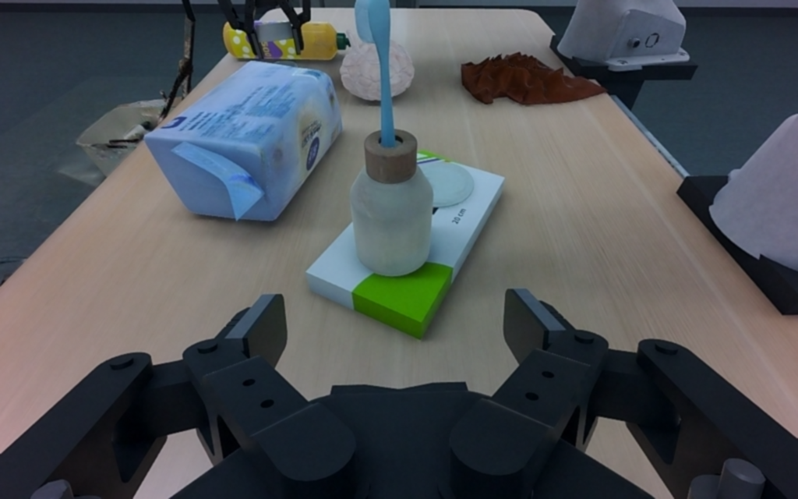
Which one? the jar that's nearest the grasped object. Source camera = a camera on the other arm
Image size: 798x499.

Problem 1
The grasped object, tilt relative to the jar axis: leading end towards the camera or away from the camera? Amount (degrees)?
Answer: towards, 14°

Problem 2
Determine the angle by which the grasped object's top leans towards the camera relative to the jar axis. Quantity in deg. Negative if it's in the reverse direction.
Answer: -14

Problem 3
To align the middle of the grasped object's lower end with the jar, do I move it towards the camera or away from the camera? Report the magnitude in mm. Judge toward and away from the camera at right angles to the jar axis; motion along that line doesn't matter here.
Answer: Hard to tell from this view: somewhere between 17.0 mm towards and 2.0 mm away. I'd look again from closer, or from another side.

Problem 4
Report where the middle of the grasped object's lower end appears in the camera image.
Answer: (276, 40)

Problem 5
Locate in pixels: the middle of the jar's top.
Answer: (283, 65)

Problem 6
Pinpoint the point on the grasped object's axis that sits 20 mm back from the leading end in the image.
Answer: (273, 25)

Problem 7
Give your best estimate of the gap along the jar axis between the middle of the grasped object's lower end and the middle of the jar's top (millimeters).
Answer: 35.8 mm

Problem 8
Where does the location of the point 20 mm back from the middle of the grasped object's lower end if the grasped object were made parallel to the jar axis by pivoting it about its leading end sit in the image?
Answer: (273, 25)

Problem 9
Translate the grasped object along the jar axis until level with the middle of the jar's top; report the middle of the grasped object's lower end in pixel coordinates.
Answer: (281, 64)
